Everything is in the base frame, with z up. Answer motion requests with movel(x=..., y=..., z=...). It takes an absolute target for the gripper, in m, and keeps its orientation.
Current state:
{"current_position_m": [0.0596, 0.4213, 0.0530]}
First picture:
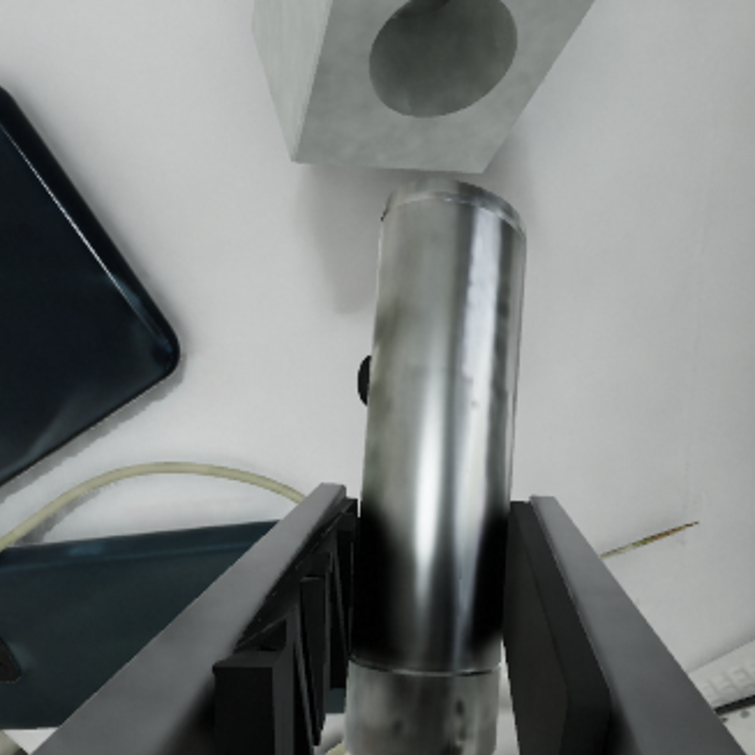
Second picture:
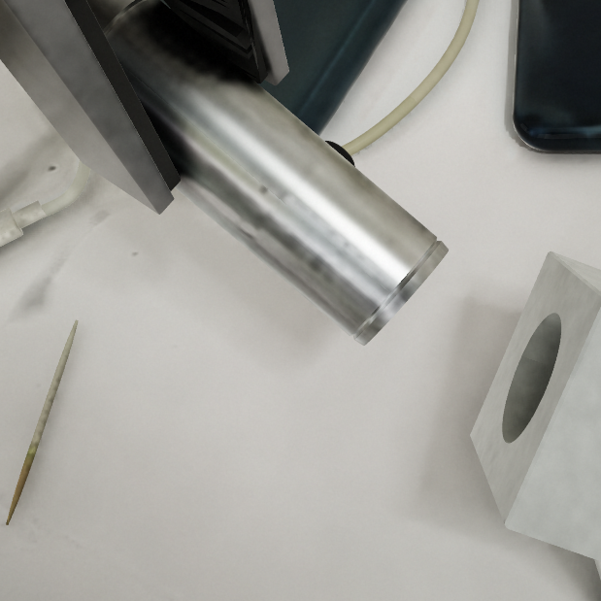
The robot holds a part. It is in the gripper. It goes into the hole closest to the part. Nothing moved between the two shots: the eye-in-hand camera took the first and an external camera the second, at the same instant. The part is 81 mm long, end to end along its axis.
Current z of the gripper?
0.0530 m
